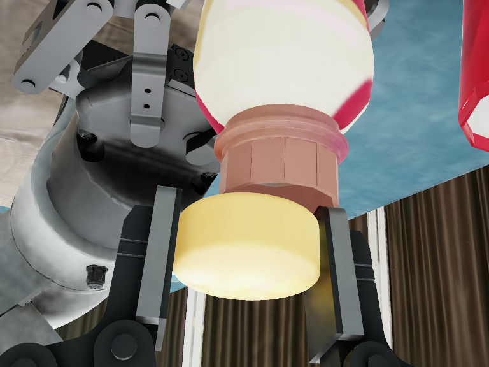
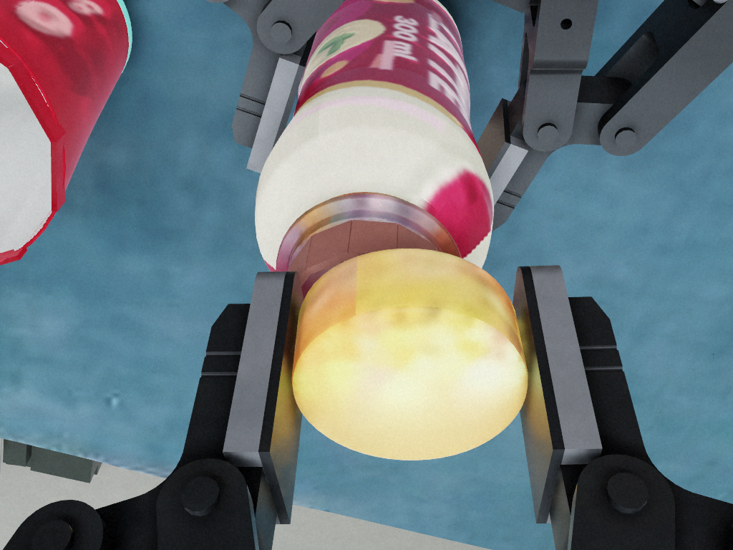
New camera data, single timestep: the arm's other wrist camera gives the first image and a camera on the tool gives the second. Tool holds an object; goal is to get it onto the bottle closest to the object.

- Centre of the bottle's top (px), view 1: (278, 205)
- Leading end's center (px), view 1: (249, 222)
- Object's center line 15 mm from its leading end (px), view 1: (247, 273)
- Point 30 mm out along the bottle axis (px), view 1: (273, 316)
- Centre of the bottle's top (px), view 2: (367, 327)
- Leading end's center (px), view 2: (405, 326)
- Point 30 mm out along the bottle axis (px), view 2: (361, 443)
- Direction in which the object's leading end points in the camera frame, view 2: [0.03, -0.64, 0.77]
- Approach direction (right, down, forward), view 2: [0.03, -0.54, 0.84]
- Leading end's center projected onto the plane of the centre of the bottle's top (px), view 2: (405, 311)
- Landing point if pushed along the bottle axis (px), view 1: (250, 206)
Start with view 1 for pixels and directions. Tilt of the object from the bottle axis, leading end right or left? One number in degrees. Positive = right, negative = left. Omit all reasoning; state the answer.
-1
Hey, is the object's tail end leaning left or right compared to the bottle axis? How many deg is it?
Right, 1°
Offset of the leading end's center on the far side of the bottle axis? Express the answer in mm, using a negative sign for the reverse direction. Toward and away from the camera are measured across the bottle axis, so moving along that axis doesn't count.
1.9
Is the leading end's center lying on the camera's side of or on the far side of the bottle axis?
Far side
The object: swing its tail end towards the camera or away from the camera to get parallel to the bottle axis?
Away
